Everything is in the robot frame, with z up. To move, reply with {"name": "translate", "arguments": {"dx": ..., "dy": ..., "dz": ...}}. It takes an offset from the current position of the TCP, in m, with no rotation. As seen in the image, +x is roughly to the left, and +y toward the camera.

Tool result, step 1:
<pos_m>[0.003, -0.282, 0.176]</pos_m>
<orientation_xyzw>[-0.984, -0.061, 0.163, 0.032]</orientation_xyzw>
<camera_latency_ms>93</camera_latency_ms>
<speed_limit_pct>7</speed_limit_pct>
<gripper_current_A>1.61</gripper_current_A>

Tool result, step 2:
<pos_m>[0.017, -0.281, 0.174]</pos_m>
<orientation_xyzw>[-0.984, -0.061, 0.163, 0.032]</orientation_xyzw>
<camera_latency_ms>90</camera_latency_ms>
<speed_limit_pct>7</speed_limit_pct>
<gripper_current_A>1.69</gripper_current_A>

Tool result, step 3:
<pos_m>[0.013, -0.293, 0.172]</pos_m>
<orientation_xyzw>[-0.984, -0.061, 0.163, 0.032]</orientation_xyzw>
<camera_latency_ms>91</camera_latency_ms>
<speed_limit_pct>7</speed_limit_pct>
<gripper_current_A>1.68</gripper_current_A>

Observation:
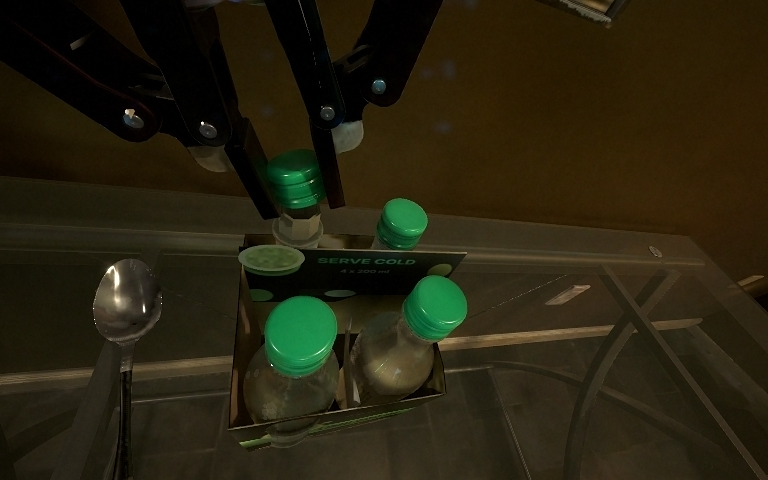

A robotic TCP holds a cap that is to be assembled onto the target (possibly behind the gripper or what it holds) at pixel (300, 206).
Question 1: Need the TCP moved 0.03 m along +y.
{"name": "translate", "arguments": {"dx": 0.000, "dy": 0.030, "dz": 0.000}}
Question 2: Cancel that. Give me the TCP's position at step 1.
[0.003, -0.282, 0.176]
